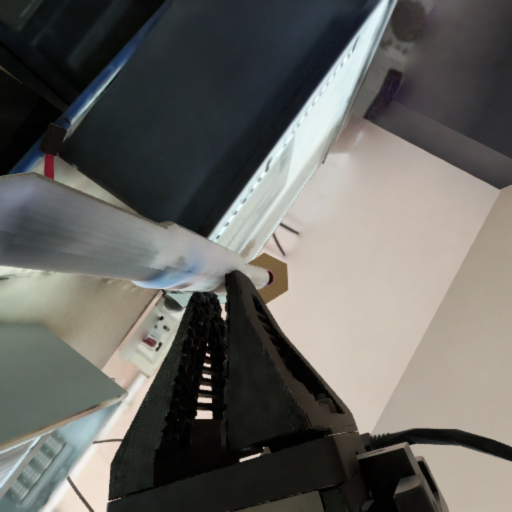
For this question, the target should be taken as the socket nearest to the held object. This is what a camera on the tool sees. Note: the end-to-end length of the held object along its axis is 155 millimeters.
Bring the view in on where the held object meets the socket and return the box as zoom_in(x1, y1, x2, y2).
zoom_in(200, 230, 300, 330)
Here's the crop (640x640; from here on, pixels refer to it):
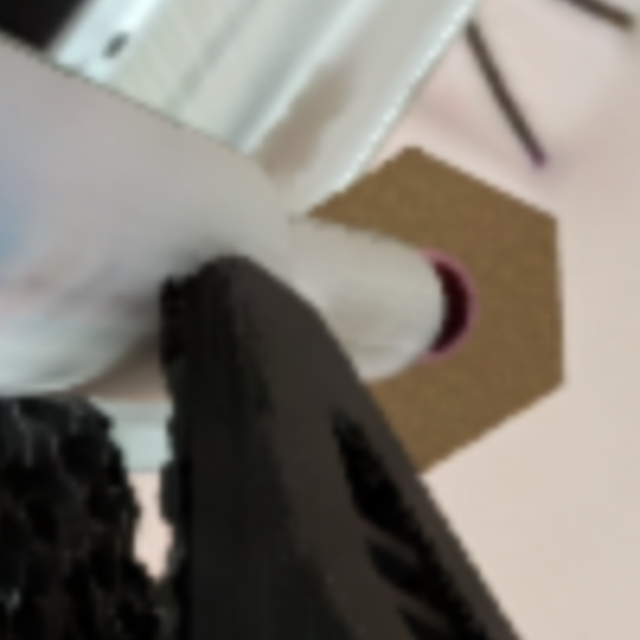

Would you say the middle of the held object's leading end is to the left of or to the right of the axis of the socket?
Right
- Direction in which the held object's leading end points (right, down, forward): [0.36, 0.17, 0.92]
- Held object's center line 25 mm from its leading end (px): x=283, y=285

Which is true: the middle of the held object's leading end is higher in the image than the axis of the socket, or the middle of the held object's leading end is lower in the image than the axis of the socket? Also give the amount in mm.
1 mm lower
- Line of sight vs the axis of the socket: 5°

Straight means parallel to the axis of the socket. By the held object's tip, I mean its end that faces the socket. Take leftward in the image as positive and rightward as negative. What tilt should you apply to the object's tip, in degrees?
14°

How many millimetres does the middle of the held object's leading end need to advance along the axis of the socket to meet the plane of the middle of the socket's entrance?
Unclear from nearly end-on: probably 113 to 147 mm. A look from the side would help.
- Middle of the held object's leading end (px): x=372, y=308

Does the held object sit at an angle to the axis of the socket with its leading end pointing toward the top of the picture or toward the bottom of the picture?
Down

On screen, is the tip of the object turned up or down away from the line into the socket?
down
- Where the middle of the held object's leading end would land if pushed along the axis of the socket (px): x=455, y=313
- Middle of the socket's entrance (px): x=418, y=307
